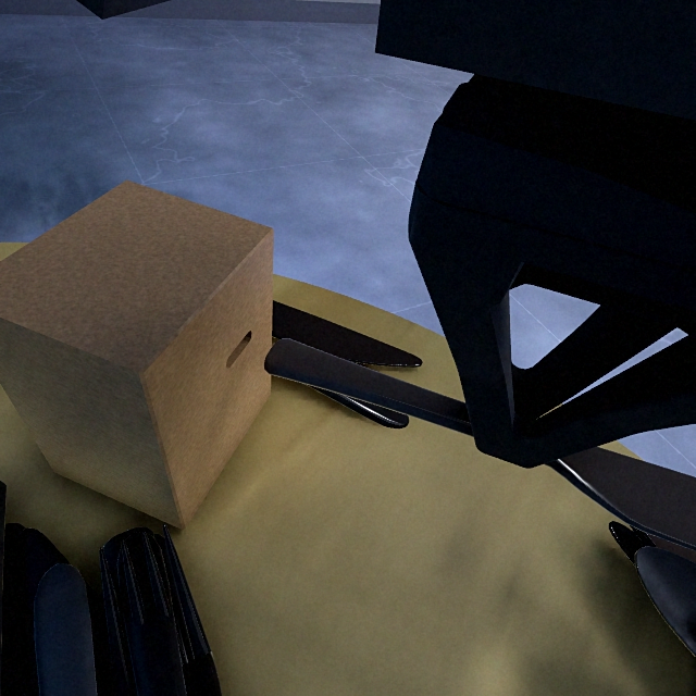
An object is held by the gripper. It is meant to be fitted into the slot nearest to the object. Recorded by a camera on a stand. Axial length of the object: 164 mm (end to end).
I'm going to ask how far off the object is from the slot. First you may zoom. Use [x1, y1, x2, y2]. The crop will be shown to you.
[160, 180, 450, 470]
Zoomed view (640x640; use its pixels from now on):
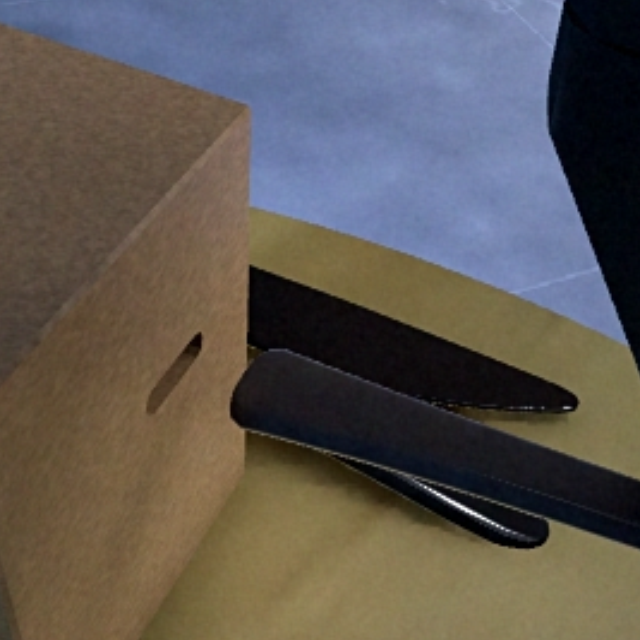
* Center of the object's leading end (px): (245, 381)
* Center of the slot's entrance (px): (175, 373)
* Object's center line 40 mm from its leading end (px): (535, 481)
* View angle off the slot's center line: 69°
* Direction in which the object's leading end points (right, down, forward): [-0.93, -0.31, 0.19]
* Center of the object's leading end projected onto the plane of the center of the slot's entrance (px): (186, 359)
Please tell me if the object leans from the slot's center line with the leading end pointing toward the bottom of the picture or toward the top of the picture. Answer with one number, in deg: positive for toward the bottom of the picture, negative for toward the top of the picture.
2
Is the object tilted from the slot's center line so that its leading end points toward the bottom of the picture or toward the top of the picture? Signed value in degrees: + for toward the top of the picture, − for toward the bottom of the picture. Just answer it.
-2
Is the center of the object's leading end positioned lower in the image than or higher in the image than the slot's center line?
Higher
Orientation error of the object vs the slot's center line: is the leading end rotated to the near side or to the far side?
Far side
